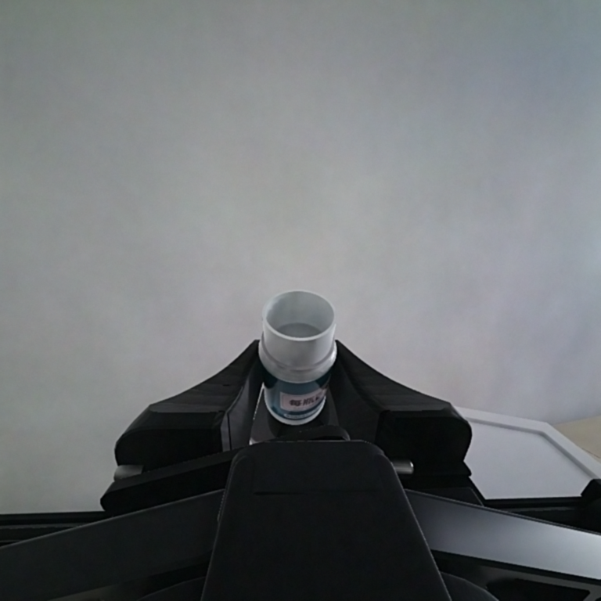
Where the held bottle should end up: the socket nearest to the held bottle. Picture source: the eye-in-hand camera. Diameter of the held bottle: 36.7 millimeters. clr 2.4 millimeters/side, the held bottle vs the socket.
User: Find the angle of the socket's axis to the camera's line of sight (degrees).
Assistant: 32°
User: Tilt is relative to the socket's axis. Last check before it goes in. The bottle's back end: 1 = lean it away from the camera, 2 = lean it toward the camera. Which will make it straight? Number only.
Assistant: 1
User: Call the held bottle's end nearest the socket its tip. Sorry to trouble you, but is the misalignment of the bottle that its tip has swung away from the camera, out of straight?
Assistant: Yes
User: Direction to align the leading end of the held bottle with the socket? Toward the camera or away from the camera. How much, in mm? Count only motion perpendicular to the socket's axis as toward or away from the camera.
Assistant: Away, 0.1 mm
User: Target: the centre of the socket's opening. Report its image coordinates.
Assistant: [298, 411]
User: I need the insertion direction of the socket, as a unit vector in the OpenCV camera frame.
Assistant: [0.08, 0.86, 0.51]
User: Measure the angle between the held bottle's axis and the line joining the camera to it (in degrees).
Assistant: 27°
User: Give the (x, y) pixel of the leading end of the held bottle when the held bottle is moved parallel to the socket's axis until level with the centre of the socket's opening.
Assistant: [297, 411]
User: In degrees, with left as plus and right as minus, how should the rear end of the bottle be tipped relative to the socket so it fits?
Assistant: +6°
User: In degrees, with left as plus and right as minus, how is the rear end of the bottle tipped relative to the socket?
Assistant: -6°
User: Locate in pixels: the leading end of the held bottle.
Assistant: [295, 393]
